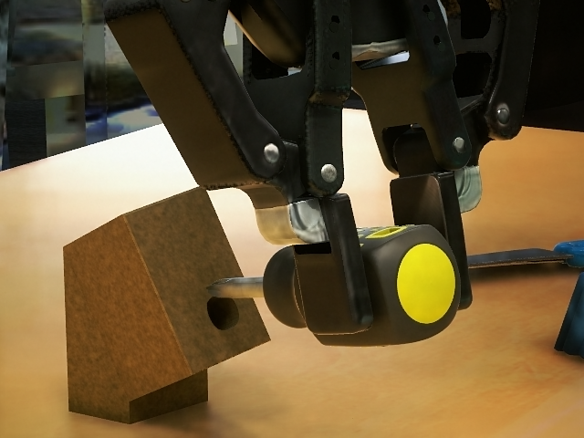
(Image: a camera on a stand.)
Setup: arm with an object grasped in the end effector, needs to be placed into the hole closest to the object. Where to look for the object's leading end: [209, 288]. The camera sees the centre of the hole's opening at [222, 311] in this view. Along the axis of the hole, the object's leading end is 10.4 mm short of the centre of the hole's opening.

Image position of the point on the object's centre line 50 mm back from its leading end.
[314, 286]
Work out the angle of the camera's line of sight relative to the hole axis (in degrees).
37°
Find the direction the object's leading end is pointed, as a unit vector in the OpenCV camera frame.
[-0.63, 0.04, 0.78]
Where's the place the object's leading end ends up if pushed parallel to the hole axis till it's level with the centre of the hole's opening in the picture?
[191, 297]
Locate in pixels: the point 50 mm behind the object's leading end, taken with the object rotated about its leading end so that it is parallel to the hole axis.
[305, 243]
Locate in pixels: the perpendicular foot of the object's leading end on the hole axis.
[241, 303]
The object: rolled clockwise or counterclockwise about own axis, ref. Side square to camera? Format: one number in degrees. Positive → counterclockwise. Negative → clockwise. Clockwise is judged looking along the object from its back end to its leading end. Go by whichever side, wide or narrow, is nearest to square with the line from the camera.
28
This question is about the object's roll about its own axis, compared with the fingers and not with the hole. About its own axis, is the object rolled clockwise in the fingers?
No
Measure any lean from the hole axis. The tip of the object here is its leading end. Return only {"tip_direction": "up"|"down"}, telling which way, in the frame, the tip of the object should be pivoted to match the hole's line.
{"tip_direction": "down"}
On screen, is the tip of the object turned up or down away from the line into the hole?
up
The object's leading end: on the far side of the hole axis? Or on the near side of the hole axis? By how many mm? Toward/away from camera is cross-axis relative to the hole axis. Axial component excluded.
Near side, 8.8 mm
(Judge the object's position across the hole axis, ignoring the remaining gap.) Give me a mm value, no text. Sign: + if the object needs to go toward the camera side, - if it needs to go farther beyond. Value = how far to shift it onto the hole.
-8.8
